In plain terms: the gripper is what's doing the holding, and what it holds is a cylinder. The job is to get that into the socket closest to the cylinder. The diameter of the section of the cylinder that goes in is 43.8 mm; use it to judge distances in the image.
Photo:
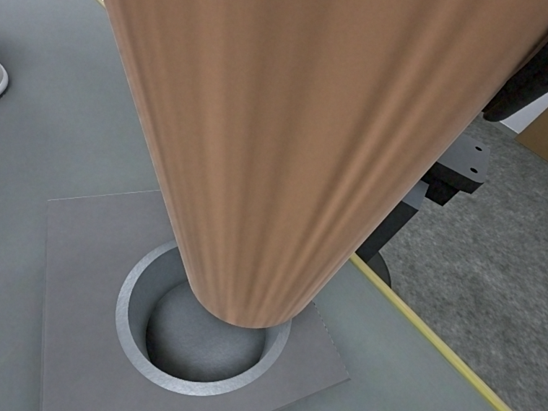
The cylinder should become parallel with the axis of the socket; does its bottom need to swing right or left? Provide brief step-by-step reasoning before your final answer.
Bottom at x=254, y=263
50 mm back along its center line: x=286, y=118
If it were straight, that would be at x=303, y=105
The difference has a component of 15.2 px left
At about 6.02 px/mm, that's 15.2 / 6.02 = 2.5 mm
Its top leans asin(2.5 / 50) = 3° that way, so its bottom points right
Final answer: Left
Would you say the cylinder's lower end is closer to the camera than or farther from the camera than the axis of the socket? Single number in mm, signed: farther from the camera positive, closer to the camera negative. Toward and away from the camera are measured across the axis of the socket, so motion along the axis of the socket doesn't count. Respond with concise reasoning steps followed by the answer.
Bottom at x=254, y=263, socket at x=210, y=301
Gap along the axis ≈ 3.1 mm
Pushed straight in, it lands at x=252, y=268
Its miss has a component of 40.4 px farther from the camera
Scale that way ≈ 2.69 px/mm
Offset = 40.4 / 2.69 = 15.0 mm
Final answer: 15.0
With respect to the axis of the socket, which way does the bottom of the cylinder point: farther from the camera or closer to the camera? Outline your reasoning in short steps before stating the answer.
Bottom at x=254, y=263
50 mm back along its center line: x=286, y=118
If it were straight, that would be at x=303, y=105
The difference has a component of 14.5 px closer to the camera
At about 3.04 px/mm, that's 14.5 / 3.04 = 4.8 mm
Its top leans asin(4.8 / 50) = 6° that way, so its bottom points farther from the camera
Final answer: Farther
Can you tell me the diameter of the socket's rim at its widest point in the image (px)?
155
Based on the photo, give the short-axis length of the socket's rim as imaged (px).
141
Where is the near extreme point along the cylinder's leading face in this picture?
x=243, y=327
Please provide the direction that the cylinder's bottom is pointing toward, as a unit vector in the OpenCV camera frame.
[-0.13, 0.44, 0.89]
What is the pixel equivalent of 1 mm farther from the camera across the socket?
3.0
